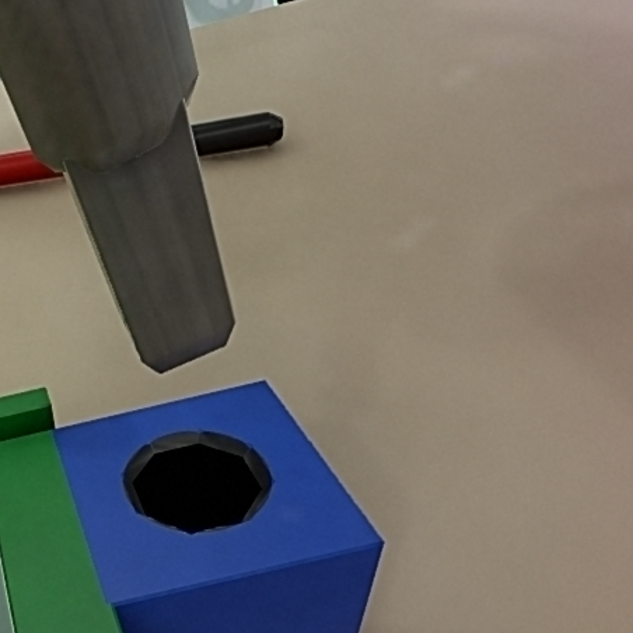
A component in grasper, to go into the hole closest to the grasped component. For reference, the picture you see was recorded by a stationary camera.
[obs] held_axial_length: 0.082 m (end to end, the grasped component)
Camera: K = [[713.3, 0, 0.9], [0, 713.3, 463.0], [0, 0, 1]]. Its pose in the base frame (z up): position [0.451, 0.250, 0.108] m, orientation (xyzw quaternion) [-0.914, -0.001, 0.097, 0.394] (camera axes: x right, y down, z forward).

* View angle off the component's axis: 47°

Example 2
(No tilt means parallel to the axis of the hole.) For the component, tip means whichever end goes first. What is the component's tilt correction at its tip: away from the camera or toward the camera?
The tip needs 10° toward the camera.

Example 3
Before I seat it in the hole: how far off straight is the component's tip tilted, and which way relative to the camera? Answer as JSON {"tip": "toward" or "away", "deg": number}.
{"tip": "away", "deg": 10}

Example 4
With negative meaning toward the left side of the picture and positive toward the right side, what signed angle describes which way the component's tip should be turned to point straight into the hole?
-12°
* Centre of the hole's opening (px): (195, 478)

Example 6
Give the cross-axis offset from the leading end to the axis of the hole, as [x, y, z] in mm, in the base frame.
[1.8, 4.6, 0.0]

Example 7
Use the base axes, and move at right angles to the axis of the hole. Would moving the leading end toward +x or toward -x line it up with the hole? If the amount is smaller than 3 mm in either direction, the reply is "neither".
neither

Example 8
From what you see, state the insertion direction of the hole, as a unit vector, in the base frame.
[0.00, 0.00, -1.00]
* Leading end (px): (182, 340)
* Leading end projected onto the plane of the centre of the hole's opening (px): (183, 509)
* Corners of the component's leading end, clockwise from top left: (132, 332), (206, 299), (236, 347), (156, 382)
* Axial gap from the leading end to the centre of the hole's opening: 21.7 mm

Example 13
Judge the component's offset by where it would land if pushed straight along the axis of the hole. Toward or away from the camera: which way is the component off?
Toward the camera

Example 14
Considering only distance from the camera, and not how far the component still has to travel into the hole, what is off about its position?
It is too close to the camera
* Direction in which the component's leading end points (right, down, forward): [0.41, 0.58, 0.71]
